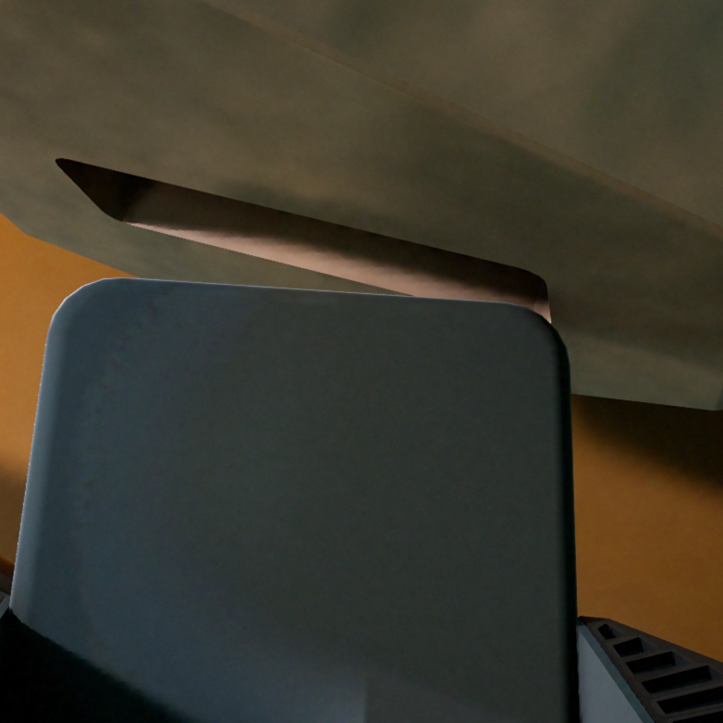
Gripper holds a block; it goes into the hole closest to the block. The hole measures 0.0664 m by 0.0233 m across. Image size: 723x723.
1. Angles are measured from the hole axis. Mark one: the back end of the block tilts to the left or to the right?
right

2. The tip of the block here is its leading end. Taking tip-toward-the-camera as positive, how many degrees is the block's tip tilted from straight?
-12 degrees

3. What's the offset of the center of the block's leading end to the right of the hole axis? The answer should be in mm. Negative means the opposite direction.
4

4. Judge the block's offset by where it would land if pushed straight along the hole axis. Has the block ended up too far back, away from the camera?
No

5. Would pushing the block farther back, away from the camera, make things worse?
No

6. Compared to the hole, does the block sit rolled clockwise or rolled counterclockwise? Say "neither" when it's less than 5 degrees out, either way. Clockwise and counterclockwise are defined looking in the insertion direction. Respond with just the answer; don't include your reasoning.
clockwise

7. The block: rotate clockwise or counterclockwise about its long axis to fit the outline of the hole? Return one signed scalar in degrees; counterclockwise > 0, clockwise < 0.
13
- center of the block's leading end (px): (314, 313)
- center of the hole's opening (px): (305, 244)
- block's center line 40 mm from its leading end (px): (297, 636)
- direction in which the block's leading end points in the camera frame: [0.02, -0.92, 0.39]
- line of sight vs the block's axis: 66 degrees
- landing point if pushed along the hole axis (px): (339, 236)
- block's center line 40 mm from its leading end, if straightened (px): (210, 628)
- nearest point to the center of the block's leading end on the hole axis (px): (280, 317)
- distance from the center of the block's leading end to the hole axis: 9 mm
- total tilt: 18 degrees
